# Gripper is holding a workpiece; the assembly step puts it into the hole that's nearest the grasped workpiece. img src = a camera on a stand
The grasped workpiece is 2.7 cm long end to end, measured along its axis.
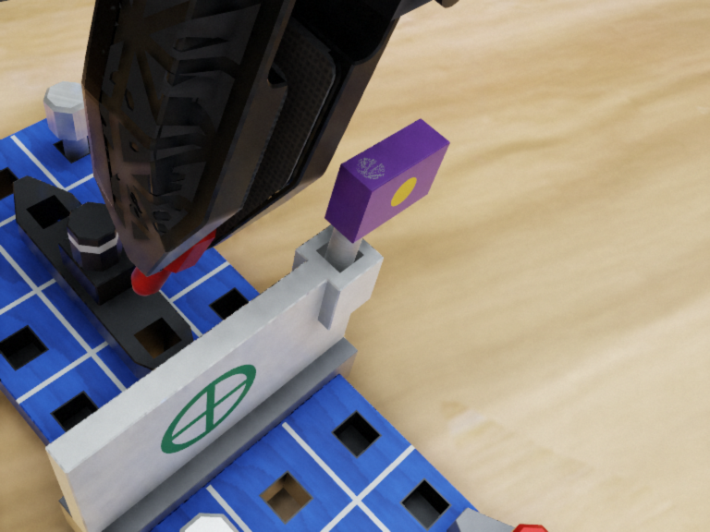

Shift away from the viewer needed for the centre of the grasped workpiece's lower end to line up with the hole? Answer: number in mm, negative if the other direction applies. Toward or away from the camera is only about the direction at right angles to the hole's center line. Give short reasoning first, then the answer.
Bottom at [141, 287], hole at [157, 337]
Gap along the axis ≈ 20.3 mm
Pushed straight in, it lands at [146, 336]
Its miss has a component of 2.4 px away from the viewer
Scale that way ≈ 3.91 px/mm
Offset = 2.4 / 3.91 = 0.6 mm
Answer: -0.6

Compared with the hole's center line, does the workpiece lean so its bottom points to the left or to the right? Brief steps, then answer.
Bottom at [141, 287]
10 mm back along its center line: [158, 262]
If it were straight, that would be at [139, 259]
The difference has a component of 19.0 px to the right
At about 5.32 px/mm, that's 19.0 / 5.32 = 3.6 mm
Its back end leans asin(3.6 / 10) = 21° that way, so its bottom points to the left
Answer: Left

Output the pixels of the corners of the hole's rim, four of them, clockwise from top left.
[133, 335], [161, 316], [182, 340], [153, 359]

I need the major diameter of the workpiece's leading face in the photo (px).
26 px

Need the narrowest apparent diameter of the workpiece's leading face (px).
21 px

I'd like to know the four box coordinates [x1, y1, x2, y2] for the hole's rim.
[133, 316, 182, 359]

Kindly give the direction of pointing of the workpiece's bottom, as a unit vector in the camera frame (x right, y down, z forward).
[-0.51, 0.51, 0.69]

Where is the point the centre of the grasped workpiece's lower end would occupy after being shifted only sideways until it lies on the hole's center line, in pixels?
[154, 289]
